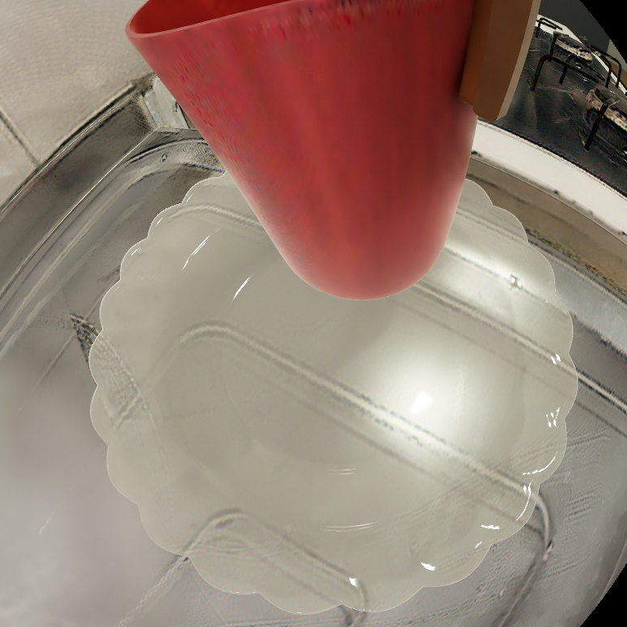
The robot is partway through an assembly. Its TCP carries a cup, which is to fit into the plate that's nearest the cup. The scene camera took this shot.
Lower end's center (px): (359, 220)
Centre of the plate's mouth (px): (339, 311)
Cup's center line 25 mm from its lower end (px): (353, 182)
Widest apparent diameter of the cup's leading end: 165 px
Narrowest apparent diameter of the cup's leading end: 142 px
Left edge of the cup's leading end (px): (278, 220)
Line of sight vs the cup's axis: 34 degrees
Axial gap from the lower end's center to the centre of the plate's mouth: 7.4 mm
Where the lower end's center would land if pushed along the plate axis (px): (358, 231)
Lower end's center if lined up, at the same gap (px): (340, 302)
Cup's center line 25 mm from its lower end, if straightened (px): (361, 174)
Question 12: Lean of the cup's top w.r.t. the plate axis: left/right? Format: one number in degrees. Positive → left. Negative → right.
7
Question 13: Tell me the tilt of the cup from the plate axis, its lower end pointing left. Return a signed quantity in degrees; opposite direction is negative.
-7
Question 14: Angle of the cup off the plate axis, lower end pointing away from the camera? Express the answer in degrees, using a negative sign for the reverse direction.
9
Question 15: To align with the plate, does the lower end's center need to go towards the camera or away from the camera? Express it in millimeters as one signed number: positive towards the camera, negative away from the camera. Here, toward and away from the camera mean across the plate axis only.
40.6
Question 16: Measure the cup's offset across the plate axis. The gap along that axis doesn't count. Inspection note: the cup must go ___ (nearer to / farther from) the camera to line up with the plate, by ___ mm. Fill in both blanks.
Nearer to, 40.6 mm
